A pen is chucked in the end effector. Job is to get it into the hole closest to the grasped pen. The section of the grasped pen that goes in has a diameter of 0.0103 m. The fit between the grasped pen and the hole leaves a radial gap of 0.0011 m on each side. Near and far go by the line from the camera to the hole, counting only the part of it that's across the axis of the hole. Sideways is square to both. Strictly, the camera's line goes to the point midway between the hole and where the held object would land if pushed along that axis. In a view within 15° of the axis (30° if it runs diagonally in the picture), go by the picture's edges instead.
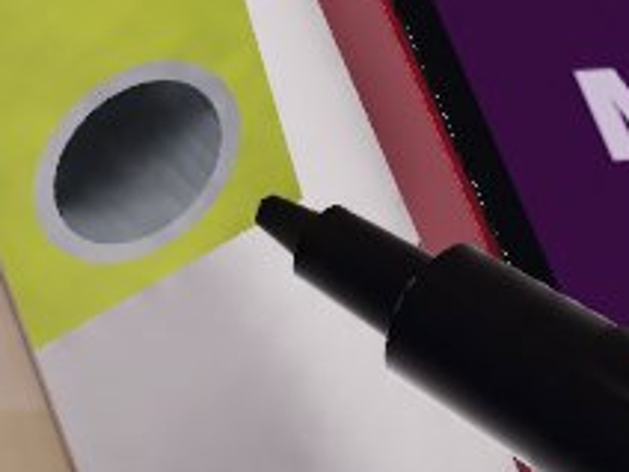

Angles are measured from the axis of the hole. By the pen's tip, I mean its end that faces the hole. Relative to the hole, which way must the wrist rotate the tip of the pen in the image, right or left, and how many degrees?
Right, 13.7 degrees

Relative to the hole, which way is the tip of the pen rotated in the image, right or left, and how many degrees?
Left, 13.7 degrees

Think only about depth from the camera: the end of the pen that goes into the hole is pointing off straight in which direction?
Toward the camera

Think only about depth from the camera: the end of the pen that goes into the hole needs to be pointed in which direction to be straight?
Away from the camera

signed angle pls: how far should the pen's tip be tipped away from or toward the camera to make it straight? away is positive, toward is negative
+17.9°

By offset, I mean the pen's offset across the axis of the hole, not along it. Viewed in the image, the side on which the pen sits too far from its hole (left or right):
Right

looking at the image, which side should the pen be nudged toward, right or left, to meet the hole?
left

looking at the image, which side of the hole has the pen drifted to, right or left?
right

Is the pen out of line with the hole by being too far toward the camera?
No

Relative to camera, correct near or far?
Near

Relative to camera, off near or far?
Far
